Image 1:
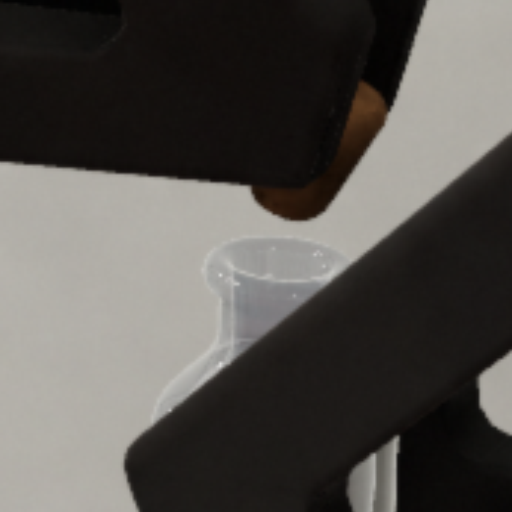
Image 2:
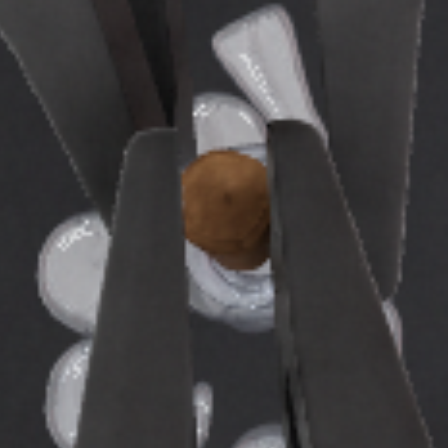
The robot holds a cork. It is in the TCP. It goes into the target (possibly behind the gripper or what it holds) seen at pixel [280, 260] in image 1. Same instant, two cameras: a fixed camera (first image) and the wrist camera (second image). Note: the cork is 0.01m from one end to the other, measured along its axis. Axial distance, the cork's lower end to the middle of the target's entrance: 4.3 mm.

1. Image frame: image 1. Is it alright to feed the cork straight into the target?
No. Swing the cork's back end 16.7 degrees left and 7.3 degrees to the far side, pivoting on its leading end. Shift the cork 0.6 mm to the far side. Then push it straight in.
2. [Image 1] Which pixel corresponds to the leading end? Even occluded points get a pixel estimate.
(282, 204)
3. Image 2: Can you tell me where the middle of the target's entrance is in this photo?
(244, 240)
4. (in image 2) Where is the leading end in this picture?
(244, 239)
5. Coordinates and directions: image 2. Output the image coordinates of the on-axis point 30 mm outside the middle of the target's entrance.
(180, 259)
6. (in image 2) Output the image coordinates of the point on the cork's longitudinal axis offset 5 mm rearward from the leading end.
(233, 220)
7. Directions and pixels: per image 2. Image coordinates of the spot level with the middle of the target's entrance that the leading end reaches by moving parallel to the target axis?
(251, 237)
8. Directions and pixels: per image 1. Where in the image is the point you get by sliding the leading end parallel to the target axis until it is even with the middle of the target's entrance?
(279, 263)
